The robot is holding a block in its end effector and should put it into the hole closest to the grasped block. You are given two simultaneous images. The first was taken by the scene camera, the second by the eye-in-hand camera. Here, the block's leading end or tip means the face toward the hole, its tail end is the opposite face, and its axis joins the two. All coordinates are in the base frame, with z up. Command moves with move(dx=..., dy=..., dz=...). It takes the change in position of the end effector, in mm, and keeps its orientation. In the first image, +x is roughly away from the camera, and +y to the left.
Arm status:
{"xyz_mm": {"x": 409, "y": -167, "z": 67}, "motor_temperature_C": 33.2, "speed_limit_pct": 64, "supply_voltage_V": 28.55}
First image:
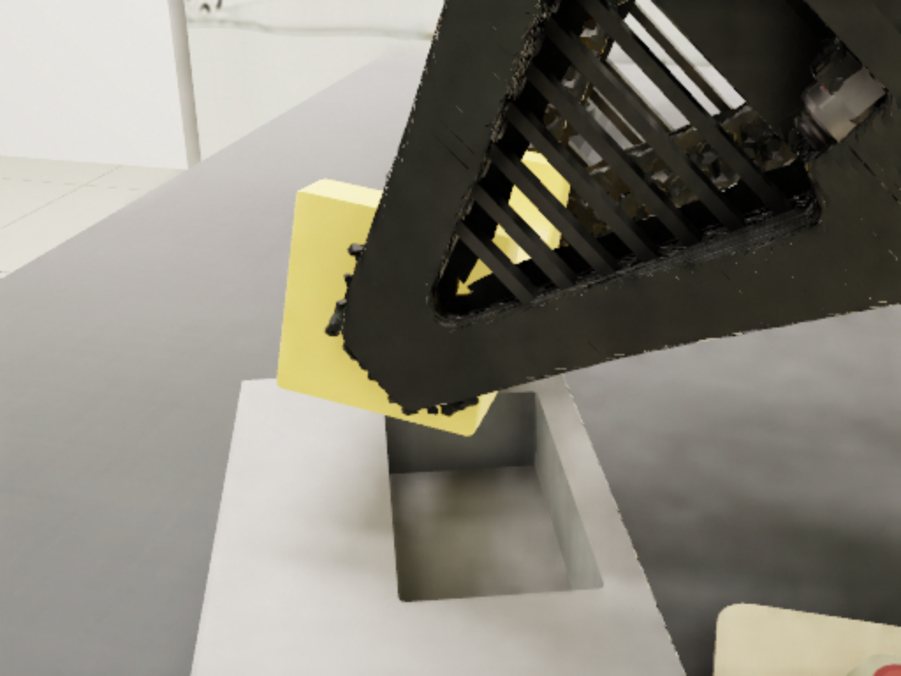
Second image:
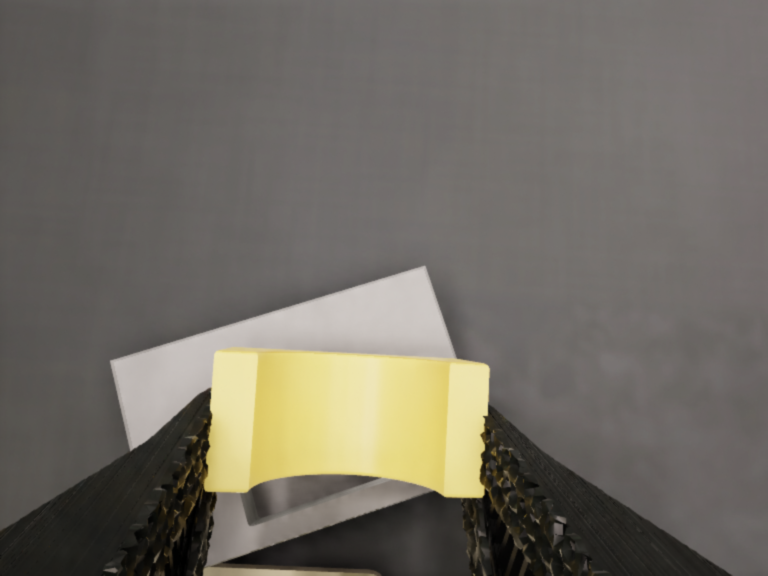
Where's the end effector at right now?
{"x": 409, "y": -167, "z": 67}
